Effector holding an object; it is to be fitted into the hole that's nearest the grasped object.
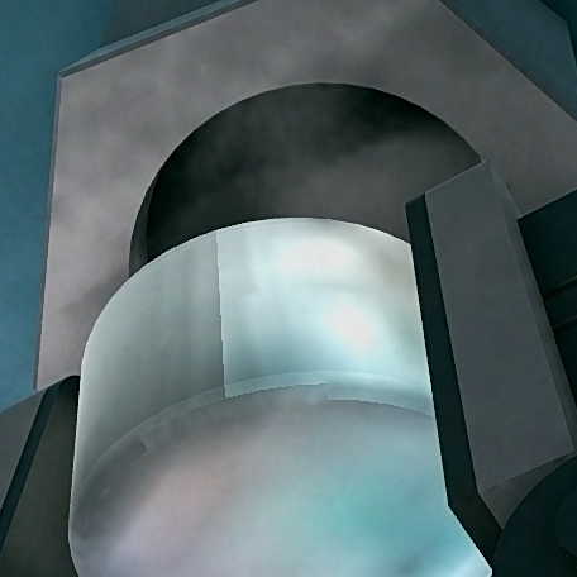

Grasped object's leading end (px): (282, 364)
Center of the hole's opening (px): (325, 285)
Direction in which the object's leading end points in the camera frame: [-0.12, -0.71, 0.70]
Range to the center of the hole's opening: 10.5 cm
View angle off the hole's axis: 17°
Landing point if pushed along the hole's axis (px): (286, 313)
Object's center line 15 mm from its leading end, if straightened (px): (276, 442)

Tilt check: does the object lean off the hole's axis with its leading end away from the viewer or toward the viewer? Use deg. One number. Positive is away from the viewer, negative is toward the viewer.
-24

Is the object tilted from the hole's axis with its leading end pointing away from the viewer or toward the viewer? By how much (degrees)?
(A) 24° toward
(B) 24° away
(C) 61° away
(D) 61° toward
A

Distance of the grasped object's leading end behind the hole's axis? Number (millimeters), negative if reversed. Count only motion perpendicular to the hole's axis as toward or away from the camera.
3

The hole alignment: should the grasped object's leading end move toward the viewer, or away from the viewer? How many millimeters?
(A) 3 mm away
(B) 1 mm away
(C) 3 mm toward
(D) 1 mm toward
C

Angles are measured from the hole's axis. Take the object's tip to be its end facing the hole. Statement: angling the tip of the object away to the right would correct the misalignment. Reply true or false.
true

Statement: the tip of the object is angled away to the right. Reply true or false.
false
